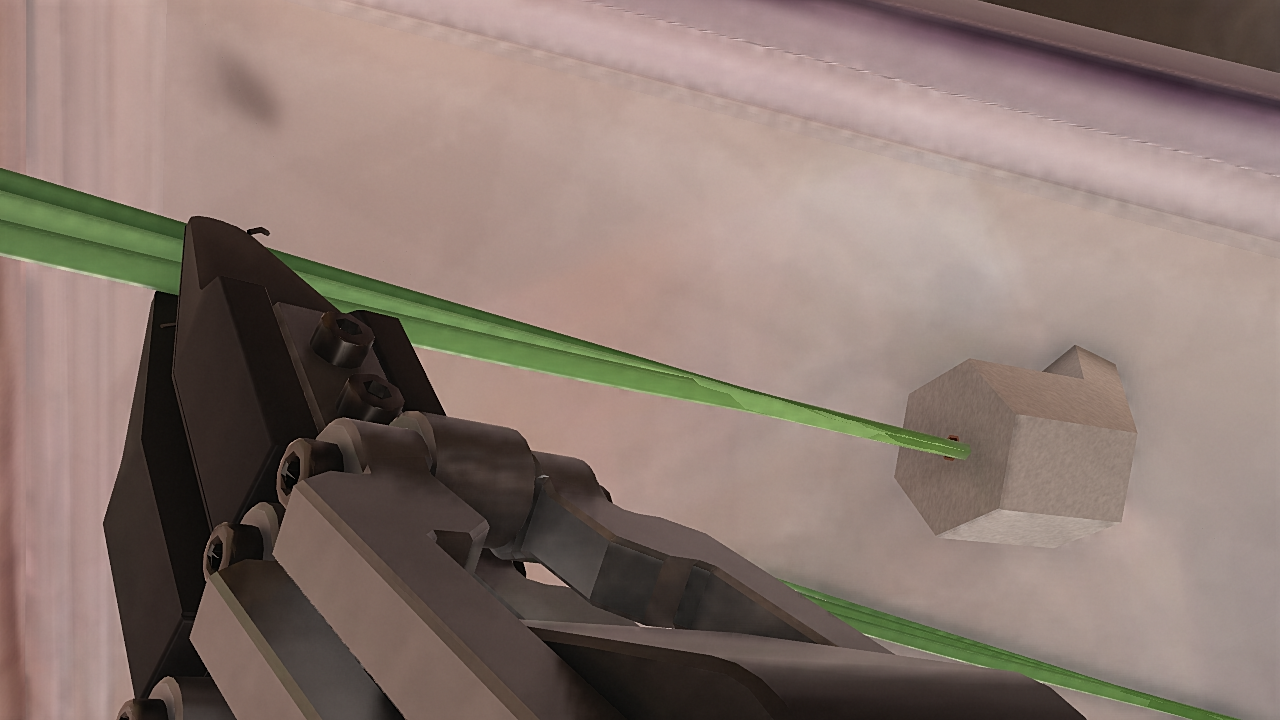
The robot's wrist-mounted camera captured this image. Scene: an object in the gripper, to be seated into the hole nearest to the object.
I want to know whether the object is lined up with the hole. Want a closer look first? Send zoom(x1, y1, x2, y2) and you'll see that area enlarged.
zoom(890, 380, 1050, 540)
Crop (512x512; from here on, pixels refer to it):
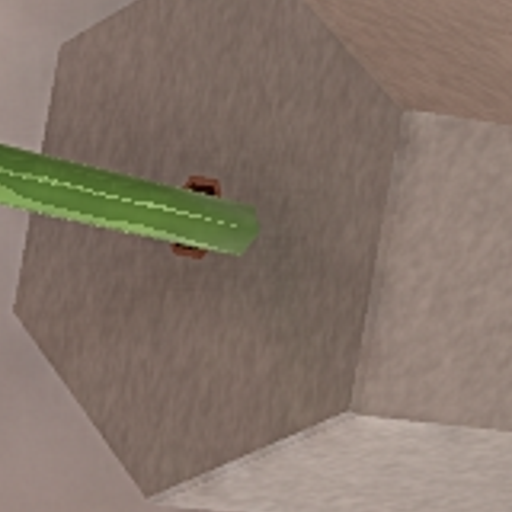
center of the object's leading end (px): (244, 231)

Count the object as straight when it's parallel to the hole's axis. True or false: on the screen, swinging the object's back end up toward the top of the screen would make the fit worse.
True
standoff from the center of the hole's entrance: 1.8 mm

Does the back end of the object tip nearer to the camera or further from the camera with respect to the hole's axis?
nearer

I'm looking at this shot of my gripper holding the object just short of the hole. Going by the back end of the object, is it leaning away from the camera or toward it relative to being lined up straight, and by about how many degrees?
Toward the camera, 10°
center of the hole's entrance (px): (196, 217)
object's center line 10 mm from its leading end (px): (150, 207)
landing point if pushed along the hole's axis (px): (264, 233)
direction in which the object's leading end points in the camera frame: [0.77, 0.20, 0.61]

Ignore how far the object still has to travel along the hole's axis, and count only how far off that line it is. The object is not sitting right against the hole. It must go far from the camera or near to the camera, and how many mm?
Far from the camera, by 6.6 mm.
